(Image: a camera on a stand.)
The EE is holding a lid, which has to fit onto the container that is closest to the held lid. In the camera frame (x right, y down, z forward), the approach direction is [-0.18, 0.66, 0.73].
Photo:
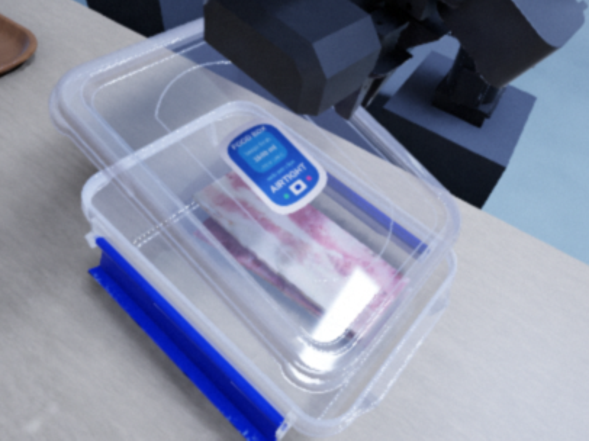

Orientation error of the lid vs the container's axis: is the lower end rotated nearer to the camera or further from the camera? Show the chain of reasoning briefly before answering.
Lower end at [276, 170]
10 mm back along its center line: [280, 162]
If it were straight, that would be at [276, 159]
The difference has a component of 2.5 px nearer to the camera
At about 1.34 px/mm, that's 2.5 / 1.34 = 1.9 mm
Its upper end leans asin(1.9 / 10) = 11° that way, so its lower end points further from the camera
So: Further

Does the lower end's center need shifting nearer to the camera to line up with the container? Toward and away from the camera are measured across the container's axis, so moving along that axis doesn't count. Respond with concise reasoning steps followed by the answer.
Lower end at [276, 170], container at [274, 223]
Gap along the axis ≈ 30.4 mm
Pushed straight on, it lands at [275, 202]
Its miss has a component of 20.6 px further from the camera
Scale that way ≈ 1.34 px/mm
Offset = 20.6 / 1.34 = 15.4 mm
So: Yes

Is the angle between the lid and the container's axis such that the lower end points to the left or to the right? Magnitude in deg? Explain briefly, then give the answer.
Lower end at [276, 170]
10 mm back along its center line: [280, 162]
If it were straight, that would be at [276, 159]
The difference has a component of 3.6 px to the right
At about 1.84 px/mm, that's 3.6 / 1.84 = 2.0 mm
Its upper end leans asin(2.0 / 10) = 12° that way, so its lower end points to the left
So: Left, 12°
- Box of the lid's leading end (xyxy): [27, 9, 467, 417]
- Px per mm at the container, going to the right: 1.7
